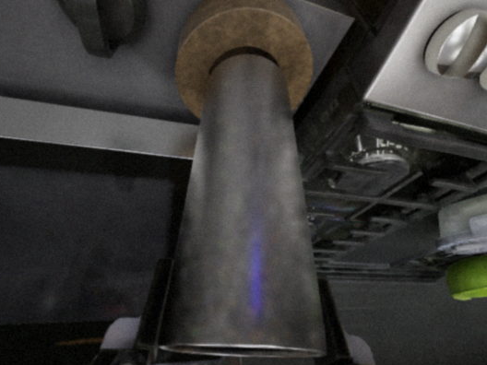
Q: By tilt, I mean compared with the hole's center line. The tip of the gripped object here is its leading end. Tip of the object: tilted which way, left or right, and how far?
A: 5° to the right
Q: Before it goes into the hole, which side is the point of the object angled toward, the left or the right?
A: It's angled toward the right.
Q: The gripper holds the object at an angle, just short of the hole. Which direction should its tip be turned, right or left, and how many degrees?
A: Left, 5 degrees
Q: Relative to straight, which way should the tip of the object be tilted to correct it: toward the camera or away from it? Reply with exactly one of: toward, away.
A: toward
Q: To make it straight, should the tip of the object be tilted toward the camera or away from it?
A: The tip should be tilted 4° toward the camera.
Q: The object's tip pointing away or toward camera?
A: away
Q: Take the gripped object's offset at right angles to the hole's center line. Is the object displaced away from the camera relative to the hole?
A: No
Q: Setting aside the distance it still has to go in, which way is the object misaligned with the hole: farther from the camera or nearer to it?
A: Nearer
